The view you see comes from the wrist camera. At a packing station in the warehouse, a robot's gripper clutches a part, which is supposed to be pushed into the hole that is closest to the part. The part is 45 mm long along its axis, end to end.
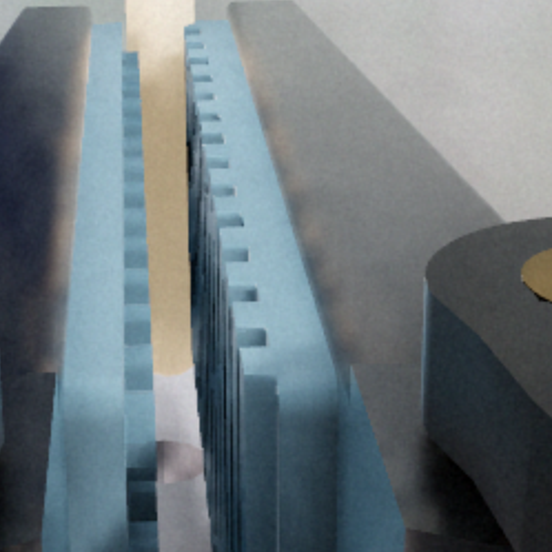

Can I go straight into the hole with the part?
No. Swing the part's rear end 4° to the near side, pivoting on its leading end. Move the part 2.7 mm to the far side. Then guide it straight in.
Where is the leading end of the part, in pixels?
(169, 369)
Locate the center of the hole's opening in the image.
(164, 461)
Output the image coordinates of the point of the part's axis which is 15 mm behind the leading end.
(163, 163)
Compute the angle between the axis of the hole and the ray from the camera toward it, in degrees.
62
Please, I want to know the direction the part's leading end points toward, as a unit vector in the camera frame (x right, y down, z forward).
[0.03, 0.95, 0.30]
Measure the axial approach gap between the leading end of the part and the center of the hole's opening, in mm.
8.8
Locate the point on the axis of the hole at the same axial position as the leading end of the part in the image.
(163, 353)
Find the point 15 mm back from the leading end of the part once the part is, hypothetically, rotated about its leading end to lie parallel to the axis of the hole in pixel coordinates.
(167, 166)
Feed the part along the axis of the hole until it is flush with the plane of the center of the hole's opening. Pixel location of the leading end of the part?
(170, 478)
